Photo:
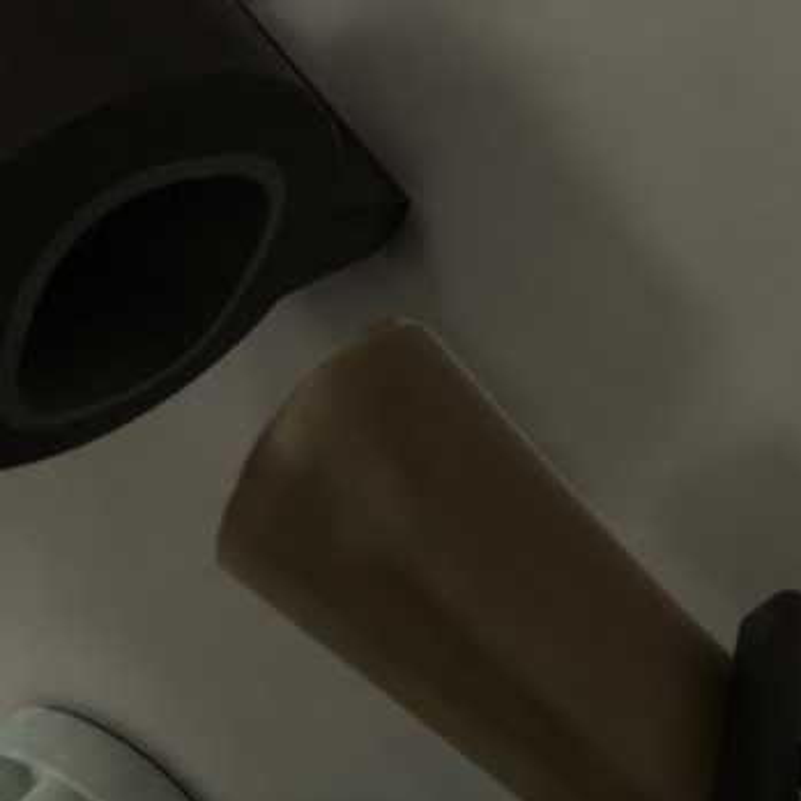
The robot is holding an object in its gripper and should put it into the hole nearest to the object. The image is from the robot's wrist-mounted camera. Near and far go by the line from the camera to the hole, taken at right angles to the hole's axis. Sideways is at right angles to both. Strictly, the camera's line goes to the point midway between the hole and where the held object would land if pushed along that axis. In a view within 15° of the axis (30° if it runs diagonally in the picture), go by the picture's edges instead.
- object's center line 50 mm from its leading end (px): (657,747)
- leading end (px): (309,438)

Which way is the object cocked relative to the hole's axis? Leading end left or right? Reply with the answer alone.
left

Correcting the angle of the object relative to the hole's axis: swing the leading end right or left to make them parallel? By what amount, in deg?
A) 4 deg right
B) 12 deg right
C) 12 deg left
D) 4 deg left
A
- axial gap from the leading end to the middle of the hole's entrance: 25.0 mm

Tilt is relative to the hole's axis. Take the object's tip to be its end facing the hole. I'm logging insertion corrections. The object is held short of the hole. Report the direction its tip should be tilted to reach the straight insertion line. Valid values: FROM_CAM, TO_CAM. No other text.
TO_CAM

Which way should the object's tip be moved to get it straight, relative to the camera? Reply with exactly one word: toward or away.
toward
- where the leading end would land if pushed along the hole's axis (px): (107,234)
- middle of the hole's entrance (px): (150,302)

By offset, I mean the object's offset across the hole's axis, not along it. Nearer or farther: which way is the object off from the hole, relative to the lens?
Nearer
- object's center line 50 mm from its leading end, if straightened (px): (625,755)
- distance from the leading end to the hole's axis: 15.8 mm
